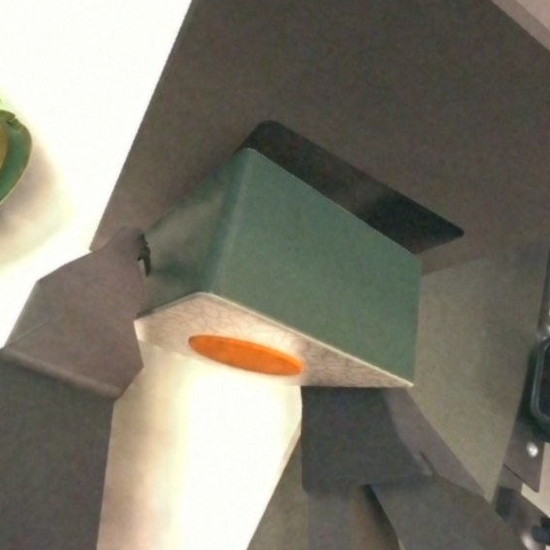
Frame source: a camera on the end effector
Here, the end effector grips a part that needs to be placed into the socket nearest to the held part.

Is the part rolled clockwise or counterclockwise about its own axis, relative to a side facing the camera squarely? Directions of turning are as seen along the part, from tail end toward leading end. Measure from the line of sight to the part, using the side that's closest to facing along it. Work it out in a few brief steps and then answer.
Across its leading end, its midline runs from (184,191) to (342,279)
Square to the camera, that would run from (174,219) to (373,262)
So it's rolled about 32° clockwise
Answer: Clockwise
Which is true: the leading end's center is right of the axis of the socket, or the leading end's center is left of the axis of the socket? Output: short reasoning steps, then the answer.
Leading end at (271,240), socket at (300,228)
Gap along the axis ≈ 3.7 mm
Pushed straight in, it lands at (275,222)
Its miss has a component of 26.1 px left
Scale that way ≈ 5.49 px/mm
Offset = 26.1 / 5.49 = 4.8 mm
Answer: Left
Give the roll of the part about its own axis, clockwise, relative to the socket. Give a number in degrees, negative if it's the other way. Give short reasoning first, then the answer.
Across its leading end, its midline runs from (184,191) to (342,279)
Matched to the socket, that would run from (179,196) to (350,277)
So it's rolled about 6° clockwise
Answer: 6
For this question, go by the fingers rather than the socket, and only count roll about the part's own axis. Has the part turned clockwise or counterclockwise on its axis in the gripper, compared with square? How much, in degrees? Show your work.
Across its leading end, its midline runs from (184,191) to (342,279)
Square in the fingers, that would run from (186,189) to (339,280)
So it's rolled about 3° counterclockwise
Answer: 3° counterclockwise
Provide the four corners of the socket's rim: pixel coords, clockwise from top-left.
(266,115), (471,234), (319,289), (173,224)
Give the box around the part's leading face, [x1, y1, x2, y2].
[144, 136, 427, 295]
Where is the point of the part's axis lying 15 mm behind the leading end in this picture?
(253,317)
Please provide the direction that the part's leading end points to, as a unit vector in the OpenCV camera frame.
[0.24, -0.89, 0.38]
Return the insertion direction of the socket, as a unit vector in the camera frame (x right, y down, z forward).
[0.24, -0.89, 0.38]
